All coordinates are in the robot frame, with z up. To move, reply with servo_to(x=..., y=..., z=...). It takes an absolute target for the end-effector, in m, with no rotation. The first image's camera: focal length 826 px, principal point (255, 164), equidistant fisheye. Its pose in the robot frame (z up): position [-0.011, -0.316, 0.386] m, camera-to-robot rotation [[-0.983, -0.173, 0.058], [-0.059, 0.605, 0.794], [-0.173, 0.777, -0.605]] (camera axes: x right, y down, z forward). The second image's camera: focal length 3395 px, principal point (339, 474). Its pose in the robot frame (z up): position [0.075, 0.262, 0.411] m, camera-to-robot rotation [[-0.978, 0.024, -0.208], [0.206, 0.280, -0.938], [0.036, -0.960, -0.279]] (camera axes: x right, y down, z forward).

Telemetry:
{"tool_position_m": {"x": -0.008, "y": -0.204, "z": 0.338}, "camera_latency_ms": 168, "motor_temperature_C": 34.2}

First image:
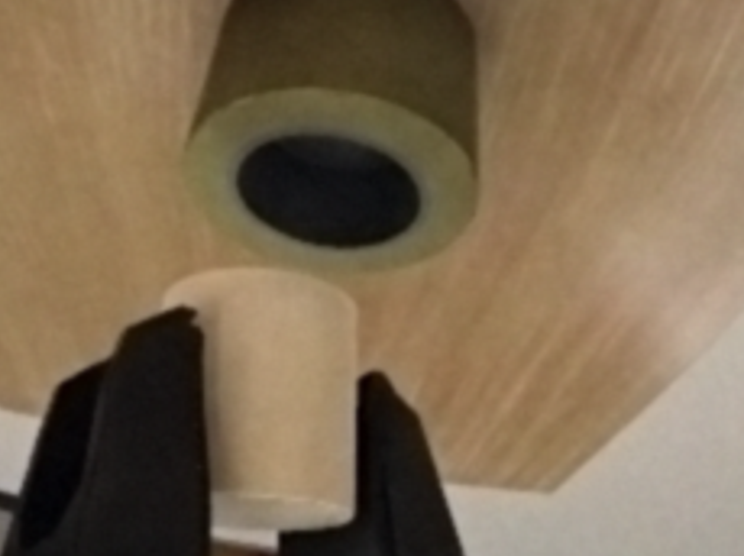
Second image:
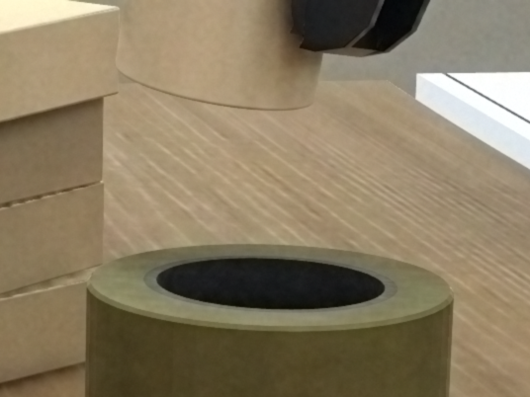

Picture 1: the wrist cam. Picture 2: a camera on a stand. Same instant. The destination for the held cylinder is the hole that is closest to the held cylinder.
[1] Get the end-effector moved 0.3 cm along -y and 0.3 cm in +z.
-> servo_to(x=-0.008, y=-0.207, z=0.341)
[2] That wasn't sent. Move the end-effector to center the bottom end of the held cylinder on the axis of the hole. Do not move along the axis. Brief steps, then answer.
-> Now at {"x": -0.008, "y": -0.204, "z": 0.338}
Move by {"x": -0.008, "y": 0.007, "z": 0.000}
x: -0.008 - 0.008 = -0.016
y: -0.204 + 0.007 = -0.197
z: 0.338 + 0.000 = 0.338
=> servo_to(x=-0.016, y=-0.197, z=0.338)
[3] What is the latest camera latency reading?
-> 168 ms
